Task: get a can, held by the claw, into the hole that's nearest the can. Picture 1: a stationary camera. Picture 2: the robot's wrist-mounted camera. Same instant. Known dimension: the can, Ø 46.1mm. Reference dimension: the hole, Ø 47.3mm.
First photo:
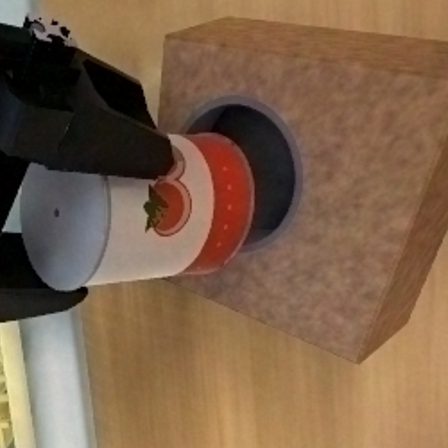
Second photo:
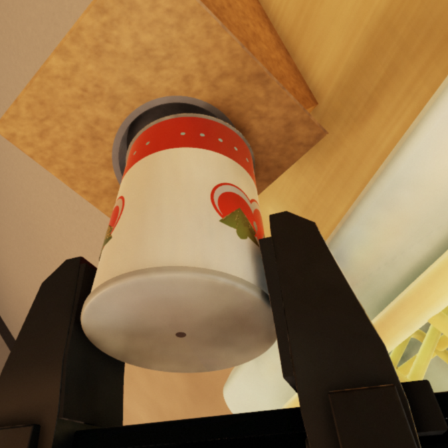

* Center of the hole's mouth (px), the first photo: [231, 179]
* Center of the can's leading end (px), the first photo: [200, 206]
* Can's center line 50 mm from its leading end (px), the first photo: [82, 211]
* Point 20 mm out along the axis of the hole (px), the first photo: [194, 196]
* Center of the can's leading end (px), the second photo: [190, 167]
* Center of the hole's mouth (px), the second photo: [178, 161]
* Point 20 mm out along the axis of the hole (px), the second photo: [174, 182]
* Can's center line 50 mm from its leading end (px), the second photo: [183, 296]
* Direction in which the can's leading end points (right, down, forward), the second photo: [0.02, -0.62, 0.79]
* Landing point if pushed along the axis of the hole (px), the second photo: [191, 154]
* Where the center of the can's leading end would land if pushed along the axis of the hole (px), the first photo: [224, 194]

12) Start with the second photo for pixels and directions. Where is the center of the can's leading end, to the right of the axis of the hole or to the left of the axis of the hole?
Right

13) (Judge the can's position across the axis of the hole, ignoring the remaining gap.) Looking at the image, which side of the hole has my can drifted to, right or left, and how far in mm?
Right, 4.9 mm

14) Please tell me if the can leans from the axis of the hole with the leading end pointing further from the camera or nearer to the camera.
Nearer

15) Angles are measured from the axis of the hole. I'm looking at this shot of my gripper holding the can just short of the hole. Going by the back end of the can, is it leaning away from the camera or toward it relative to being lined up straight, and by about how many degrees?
Away from the camera, 17°

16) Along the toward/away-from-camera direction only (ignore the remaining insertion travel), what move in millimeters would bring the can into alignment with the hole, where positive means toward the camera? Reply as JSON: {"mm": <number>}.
{"mm": -3.5}
